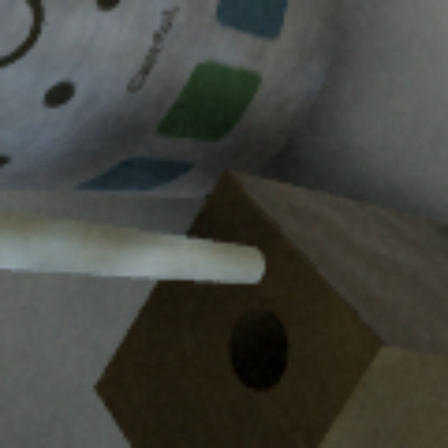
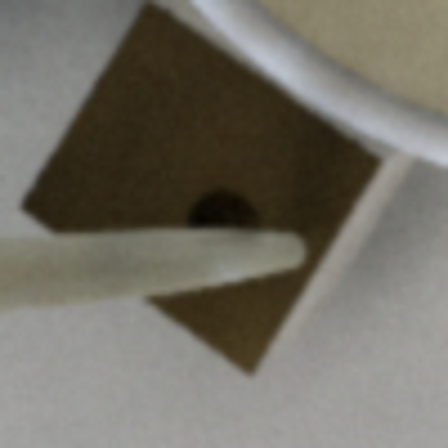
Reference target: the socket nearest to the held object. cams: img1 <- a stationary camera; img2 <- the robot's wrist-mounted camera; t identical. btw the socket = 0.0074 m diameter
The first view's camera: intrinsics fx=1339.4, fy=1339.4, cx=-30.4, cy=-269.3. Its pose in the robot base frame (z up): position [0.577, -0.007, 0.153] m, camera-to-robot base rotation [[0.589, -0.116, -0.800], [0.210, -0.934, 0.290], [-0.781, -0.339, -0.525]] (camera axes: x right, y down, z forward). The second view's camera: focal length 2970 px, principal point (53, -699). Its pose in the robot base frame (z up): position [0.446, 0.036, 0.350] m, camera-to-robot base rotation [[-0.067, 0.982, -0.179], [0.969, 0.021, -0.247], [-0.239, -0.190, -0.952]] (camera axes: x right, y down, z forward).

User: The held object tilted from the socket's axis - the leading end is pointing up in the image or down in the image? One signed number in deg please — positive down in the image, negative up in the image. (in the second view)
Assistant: 5
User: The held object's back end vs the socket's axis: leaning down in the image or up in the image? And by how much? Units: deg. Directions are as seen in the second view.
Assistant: Up, 5 degrees
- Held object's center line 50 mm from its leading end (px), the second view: (158, 261)
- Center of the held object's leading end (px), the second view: (290, 250)
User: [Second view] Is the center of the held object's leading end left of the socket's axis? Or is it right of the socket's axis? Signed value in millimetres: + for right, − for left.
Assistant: 7.4
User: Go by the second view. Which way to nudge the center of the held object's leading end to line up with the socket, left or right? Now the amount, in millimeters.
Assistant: Left, 7.4 mm
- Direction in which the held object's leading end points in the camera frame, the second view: [0.30, 0.27, 0.92]
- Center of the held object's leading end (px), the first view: (255, 265)
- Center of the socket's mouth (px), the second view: (223, 228)
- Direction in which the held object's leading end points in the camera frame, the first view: [0.84, 0.27, 0.47]
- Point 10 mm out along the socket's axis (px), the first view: (186, 338)
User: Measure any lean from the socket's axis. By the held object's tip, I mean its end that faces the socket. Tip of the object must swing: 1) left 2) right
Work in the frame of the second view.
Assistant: 1
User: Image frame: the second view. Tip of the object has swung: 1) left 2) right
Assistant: 2
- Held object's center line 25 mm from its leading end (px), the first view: (44, 243)
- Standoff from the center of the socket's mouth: 3.3 mm
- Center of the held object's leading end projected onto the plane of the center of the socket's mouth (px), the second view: (296, 246)
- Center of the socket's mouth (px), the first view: (258, 348)
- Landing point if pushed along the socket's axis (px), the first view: (277, 269)
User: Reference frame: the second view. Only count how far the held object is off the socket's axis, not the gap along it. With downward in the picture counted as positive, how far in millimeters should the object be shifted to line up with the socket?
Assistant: -1.6 mm
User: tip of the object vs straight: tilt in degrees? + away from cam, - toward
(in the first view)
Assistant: -5°
